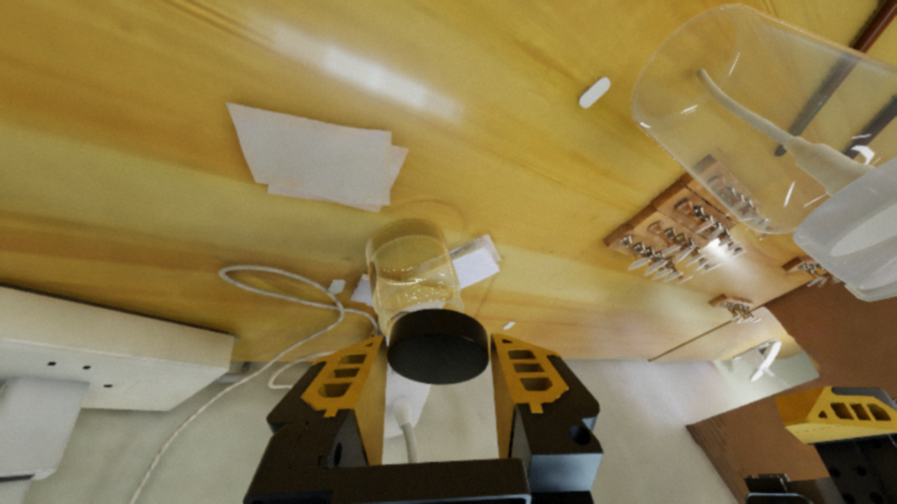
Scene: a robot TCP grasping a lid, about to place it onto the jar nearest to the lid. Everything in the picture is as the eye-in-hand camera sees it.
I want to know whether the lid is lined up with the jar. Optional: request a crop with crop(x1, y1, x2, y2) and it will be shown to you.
crop(320, 210, 530, 420)
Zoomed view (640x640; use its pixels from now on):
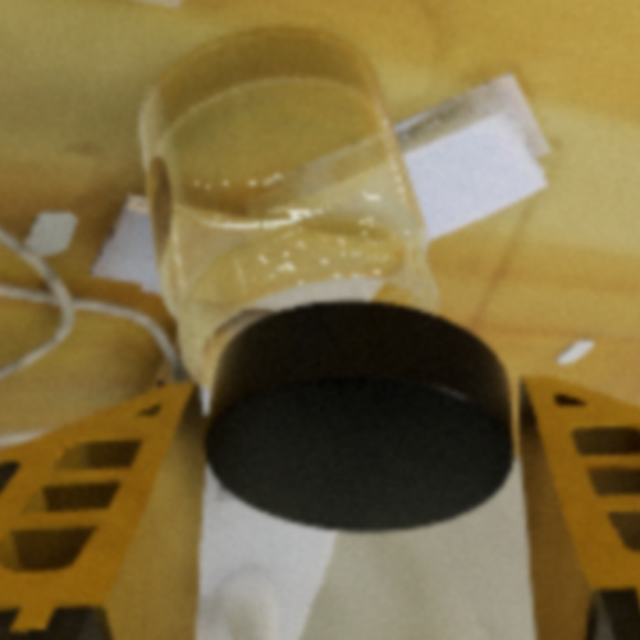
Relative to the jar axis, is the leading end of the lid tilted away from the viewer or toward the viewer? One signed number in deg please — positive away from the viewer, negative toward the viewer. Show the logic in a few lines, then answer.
If it were straight, the lid would be seen about 67° from end-on
It's seen about 59° from end-on
Its back end leans 67 - 59 = 8° toward the viewer, so its leading end points away from the viewer
Answer: 8
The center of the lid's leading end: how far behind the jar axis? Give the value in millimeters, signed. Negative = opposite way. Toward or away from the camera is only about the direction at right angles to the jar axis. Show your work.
Leading end at (362, 386), jar at (315, 342)
Gap along the axis ≈ 11.6 mm
Pushed straight on, it lands at (346, 325)
Its miss has a component of 8.7 px toward the viewer
Scale that way ≈ 2.62 px/mm
Offset = 8.7 / 2.62 = 3.3 mm
Answer: -3.3
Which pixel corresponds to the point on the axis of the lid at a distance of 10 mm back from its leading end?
(359, 442)
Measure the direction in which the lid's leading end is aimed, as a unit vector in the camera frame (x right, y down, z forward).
[0.02, -0.70, 0.72]
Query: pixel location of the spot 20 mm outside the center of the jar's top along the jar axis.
(341, 451)
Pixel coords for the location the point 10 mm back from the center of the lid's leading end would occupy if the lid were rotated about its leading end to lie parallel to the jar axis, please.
(376, 444)
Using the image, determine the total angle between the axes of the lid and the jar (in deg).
17
